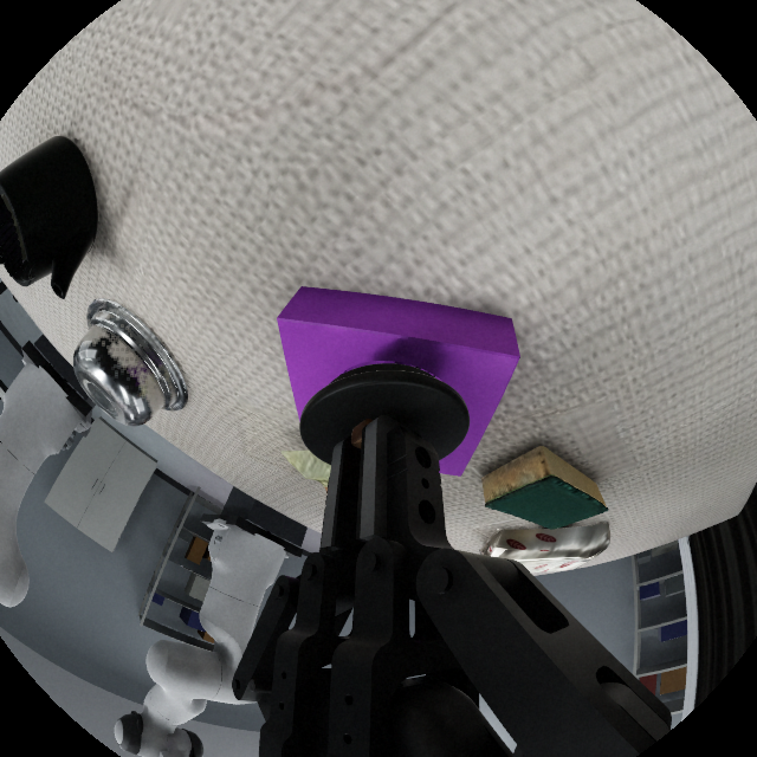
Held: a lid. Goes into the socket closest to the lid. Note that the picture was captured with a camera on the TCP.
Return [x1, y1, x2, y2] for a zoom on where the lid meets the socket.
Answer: [230, 170, 560, 500]
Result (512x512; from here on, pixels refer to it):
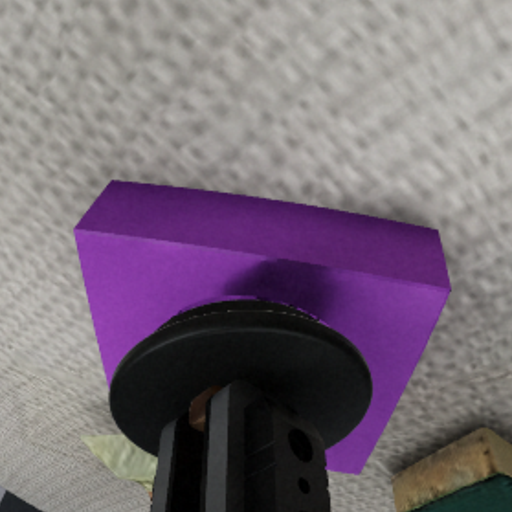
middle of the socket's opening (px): (254, 371)
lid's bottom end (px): (239, 371)
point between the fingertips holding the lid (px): (233, 448)
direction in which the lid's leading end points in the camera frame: [-0.04, -0.73, 0.68]
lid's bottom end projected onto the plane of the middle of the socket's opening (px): (254, 308)

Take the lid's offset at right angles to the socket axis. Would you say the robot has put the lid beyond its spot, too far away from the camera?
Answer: No

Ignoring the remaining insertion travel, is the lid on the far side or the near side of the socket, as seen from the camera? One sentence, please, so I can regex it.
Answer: It is on the near side.

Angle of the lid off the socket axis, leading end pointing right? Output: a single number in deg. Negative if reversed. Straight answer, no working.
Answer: -14

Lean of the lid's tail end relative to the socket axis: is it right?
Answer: yes
